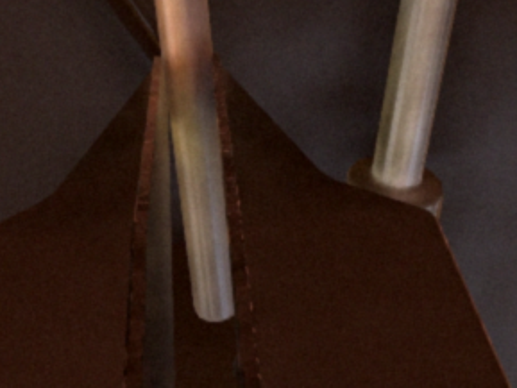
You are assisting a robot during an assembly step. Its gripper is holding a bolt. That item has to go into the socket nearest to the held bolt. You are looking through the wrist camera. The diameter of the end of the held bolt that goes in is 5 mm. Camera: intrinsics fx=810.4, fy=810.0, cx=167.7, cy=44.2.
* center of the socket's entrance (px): (258, 369)
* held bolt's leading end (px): (216, 308)
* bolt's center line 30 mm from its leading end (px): (188, 63)
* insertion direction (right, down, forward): [-0.02, 0.87, 0.48]
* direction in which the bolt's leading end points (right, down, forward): [0.12, 0.92, 0.37]
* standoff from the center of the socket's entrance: 13 mm
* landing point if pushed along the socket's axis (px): (211, 385)

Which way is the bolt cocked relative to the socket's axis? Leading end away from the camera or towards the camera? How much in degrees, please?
towards, 6 degrees

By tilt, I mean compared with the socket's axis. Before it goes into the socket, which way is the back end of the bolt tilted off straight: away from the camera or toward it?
The back end is tilted 6° away from the camera.

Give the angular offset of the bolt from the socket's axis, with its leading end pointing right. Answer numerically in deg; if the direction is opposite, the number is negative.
9

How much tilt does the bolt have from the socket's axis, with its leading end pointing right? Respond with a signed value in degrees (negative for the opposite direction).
9

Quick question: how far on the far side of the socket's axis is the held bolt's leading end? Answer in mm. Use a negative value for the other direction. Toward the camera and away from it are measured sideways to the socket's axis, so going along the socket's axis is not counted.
-3

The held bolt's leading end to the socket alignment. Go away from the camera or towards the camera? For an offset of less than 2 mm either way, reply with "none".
away

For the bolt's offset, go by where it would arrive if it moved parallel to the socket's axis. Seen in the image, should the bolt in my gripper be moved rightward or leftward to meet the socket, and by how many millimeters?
Rightward, 5 mm

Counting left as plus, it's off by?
5 mm
